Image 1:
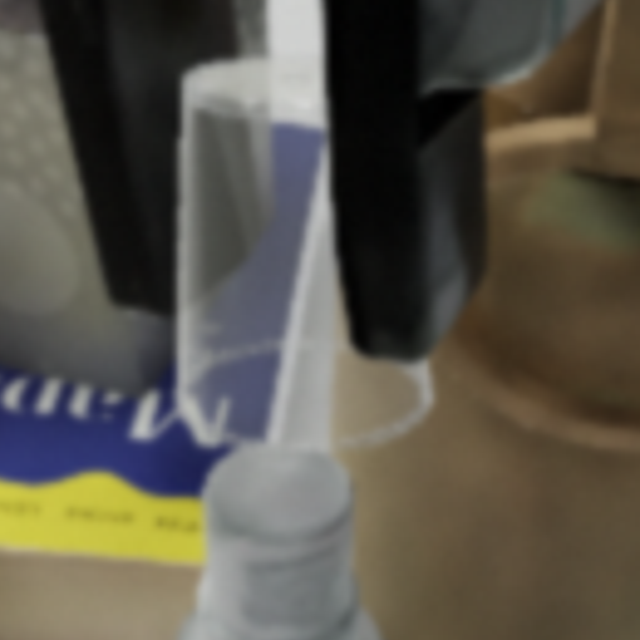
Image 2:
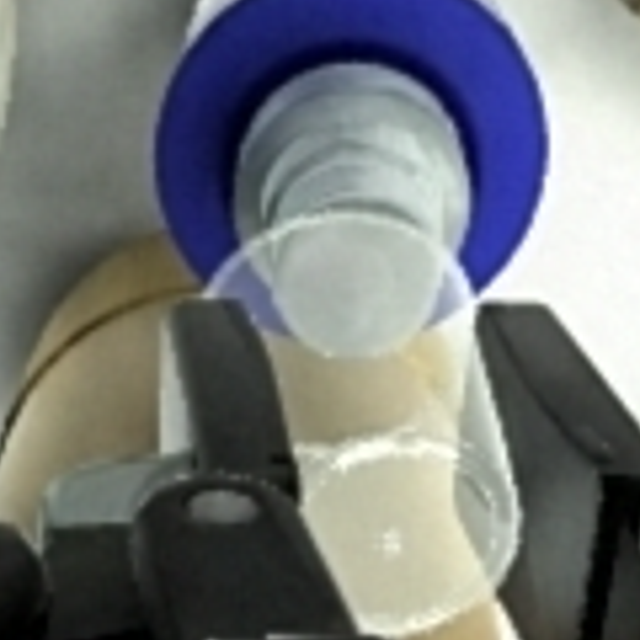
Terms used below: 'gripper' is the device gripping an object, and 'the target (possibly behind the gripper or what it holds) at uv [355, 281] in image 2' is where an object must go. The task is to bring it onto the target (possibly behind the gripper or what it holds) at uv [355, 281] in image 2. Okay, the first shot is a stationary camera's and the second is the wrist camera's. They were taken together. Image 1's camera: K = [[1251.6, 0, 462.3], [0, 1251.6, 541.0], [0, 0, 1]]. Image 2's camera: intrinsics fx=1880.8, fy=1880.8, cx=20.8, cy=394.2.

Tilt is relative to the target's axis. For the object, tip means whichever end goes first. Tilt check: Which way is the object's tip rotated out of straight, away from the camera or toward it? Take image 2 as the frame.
The tip is rotated 12.8° toward the camera.
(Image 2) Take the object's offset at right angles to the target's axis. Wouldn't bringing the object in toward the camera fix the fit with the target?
Yes
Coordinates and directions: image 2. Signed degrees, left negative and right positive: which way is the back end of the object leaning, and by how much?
+7.7°
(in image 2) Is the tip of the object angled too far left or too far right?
Too far left
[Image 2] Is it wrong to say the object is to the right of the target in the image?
Yes
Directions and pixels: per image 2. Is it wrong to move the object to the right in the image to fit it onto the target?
No
